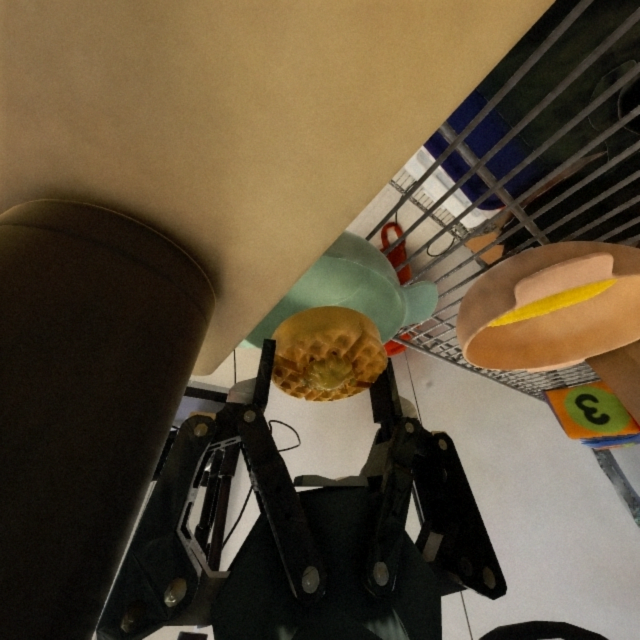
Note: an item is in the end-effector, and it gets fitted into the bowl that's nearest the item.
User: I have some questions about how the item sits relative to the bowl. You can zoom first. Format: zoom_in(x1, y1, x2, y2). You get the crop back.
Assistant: zoom_in(130, 120, 500, 490)
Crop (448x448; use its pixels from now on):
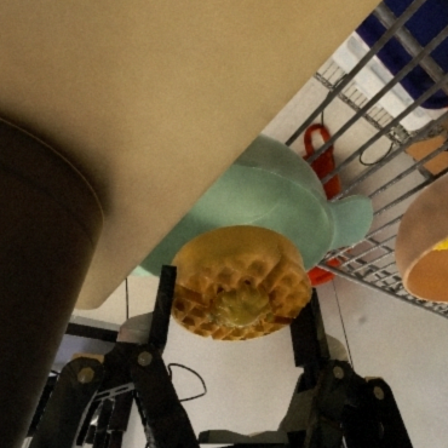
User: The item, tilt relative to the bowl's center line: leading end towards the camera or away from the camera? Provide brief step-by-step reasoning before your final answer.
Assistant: If it were straight, the item would be seen about 60° from end-on
It's seen about 49° from end-on
Its tail end leans 60 - 49 = 11° towards the camera, so its leading end points away from the camera
Final answer: away
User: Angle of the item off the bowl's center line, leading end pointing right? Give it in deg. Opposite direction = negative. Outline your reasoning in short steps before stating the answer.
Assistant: Leading end at (236, 273)
30 mm back along its center line: (243, 320)
If it were straight, that would be at (236, 326)
The difference has a component of 6.9 px right
At about 2.05 px/mm, that's 6.9 / 2.05 = 3.4 mm
Its tail end leans asin(3.4 / 30) = 7° that way, so its leading end points left
Final answer: -7
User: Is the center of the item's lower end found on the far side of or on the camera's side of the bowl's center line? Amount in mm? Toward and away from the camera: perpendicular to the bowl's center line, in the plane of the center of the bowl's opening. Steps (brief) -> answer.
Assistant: Leading end at (236, 273), bowl at (224, 247)
Gap along the axis ≈ 12.5 mm
Pushed straight in, it lands at (236, 255)
Its miss has a component of 7.4 px away from the camera
Scale that way ≈ 0.98 px/mm
Offset = 7.4 / 0.98 = 7.6 mm
Final answer: far side, 7.6 mm
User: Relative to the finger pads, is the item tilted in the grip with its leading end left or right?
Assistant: left
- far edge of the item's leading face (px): (236, 311)
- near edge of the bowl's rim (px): (223, 163)
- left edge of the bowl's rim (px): (123, 244)
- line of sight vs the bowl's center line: 55°
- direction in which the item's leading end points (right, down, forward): [-0.09, -0.66, 0.75]
